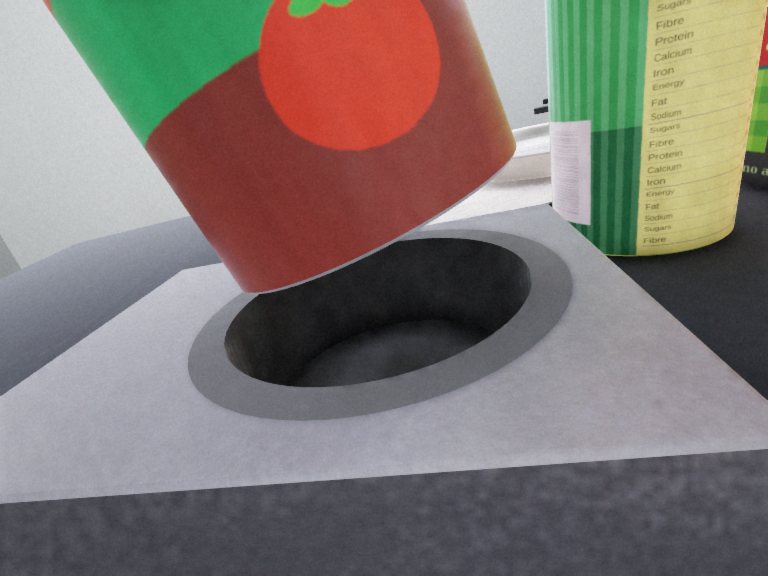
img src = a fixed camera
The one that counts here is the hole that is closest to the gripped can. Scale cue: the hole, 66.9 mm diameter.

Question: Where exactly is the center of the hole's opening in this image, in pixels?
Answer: (374, 290)
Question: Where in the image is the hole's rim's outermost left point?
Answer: (229, 325)
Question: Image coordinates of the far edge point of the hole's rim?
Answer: (365, 247)
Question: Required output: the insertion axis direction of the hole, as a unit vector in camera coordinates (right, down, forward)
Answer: [0.21, 0.89, 0.39]
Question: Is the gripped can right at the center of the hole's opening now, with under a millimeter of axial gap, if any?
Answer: No
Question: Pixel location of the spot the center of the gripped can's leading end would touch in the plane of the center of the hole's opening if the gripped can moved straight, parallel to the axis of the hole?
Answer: (388, 281)
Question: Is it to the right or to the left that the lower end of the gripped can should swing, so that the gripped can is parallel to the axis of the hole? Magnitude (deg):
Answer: Left, 14.1°
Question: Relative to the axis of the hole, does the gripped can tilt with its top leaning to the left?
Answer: Yes
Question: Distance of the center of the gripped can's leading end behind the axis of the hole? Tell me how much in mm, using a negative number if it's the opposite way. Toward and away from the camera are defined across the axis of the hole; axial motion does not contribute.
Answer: 4
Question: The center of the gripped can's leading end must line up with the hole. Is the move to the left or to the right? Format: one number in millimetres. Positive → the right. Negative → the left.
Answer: -4
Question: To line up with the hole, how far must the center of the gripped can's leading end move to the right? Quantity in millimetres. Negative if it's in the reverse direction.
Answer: -4
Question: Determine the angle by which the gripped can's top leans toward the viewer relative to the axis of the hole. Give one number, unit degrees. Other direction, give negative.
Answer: -2.6
